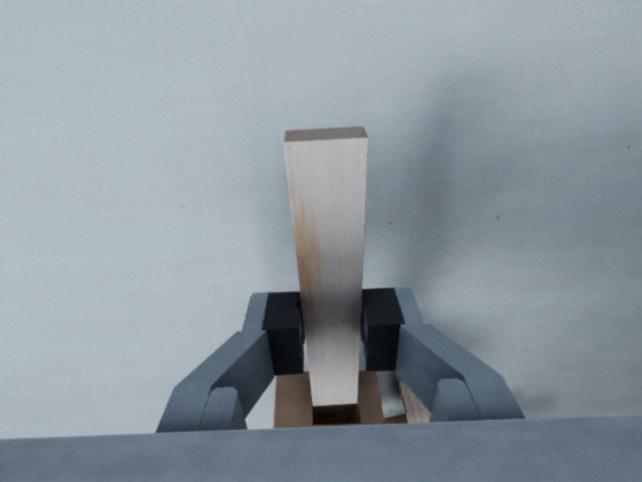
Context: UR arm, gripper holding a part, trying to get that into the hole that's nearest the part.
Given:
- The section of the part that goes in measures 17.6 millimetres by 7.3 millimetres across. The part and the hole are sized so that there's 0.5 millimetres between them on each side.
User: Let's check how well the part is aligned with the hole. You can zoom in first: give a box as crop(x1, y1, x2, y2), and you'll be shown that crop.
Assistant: crop(270, 280, 470, 480)
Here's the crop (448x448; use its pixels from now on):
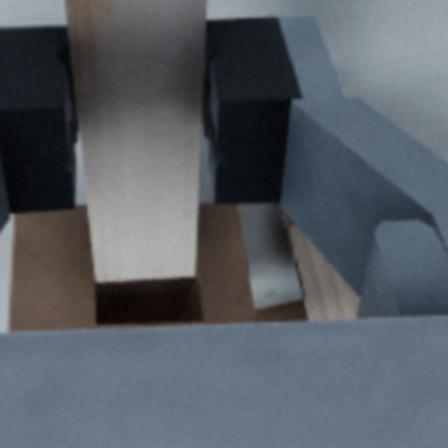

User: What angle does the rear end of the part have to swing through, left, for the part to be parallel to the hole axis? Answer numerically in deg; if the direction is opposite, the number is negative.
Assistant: -8

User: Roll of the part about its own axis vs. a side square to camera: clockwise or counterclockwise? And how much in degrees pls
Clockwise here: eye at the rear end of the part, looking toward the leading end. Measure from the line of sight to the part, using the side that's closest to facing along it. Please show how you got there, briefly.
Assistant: Across its leading end, its midline runs from (95, 262) to (193, 257)
Square to the camera, that would run from (95, 260) to (193, 259)
So it's rolled about 2° counterclockwise
So: 2° counterclockwise

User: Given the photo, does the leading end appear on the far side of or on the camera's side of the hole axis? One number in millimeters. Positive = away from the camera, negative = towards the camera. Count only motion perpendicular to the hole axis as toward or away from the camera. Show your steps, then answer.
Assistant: Leading end at (144, 259), hole at (148, 297)
Gap along the axis ≈ 1.6 mm
Pushed straight in, it lands at (143, 263)
Its miss has a component of 30.4 px away from the camera
Scale that way ≈ 5.83 px/mm
Offset = 30.4 / 5.83 = 5.2 mm
So: +5.2

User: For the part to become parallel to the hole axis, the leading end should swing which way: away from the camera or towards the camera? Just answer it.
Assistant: away

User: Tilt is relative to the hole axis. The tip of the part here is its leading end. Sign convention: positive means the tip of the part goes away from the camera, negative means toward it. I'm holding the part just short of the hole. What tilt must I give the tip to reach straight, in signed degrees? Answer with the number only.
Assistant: 7

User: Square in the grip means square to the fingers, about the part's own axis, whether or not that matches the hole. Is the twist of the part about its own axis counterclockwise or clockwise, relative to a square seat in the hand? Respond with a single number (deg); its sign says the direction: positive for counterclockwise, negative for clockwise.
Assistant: +1
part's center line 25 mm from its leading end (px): (141, 177)
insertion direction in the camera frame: [-0.07, 0.70, 0.71]
